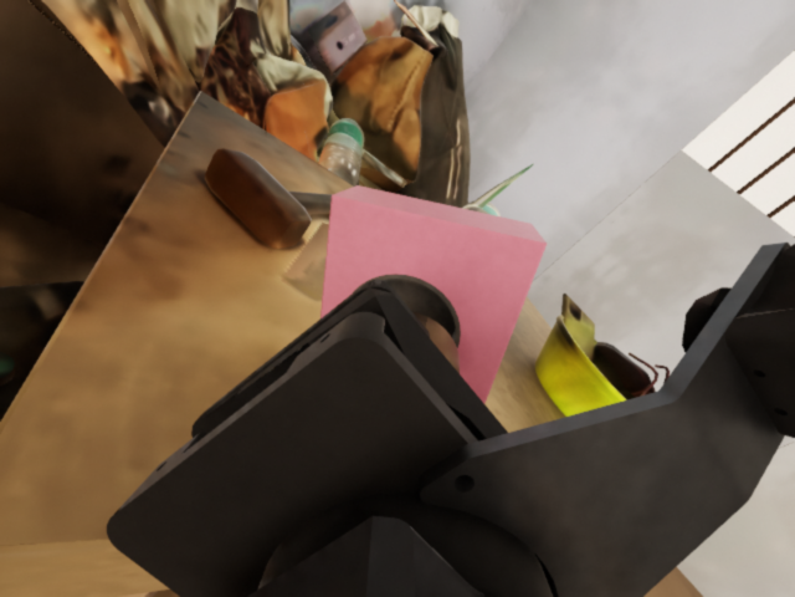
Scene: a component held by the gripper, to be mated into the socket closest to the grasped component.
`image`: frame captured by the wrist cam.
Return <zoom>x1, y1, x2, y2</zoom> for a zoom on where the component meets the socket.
<zoom>320, 200, 540, 420</zoom>
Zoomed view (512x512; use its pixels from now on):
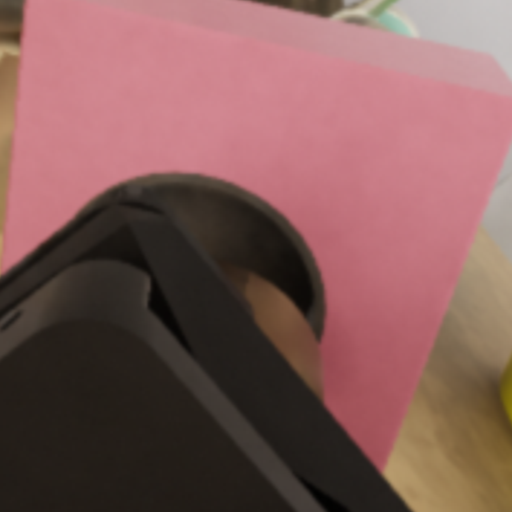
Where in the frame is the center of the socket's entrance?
(183, 303)
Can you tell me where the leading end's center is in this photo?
(193, 371)
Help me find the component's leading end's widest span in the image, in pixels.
258 px
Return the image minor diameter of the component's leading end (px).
214 px
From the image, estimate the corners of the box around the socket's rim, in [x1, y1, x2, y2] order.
[59, 183, 314, 410]
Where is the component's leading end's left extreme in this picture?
(71, 330)
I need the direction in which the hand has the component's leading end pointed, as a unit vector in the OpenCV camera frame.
[0.17, -0.40, 0.90]
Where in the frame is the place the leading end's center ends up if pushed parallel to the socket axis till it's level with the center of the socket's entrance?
(201, 344)
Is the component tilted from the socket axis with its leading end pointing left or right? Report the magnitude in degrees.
Left, 1 degree
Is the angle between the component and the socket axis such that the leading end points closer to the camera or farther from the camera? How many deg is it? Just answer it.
Farther, 1 degree
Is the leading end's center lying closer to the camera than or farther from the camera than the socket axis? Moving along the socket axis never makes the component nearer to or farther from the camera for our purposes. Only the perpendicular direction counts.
Farther
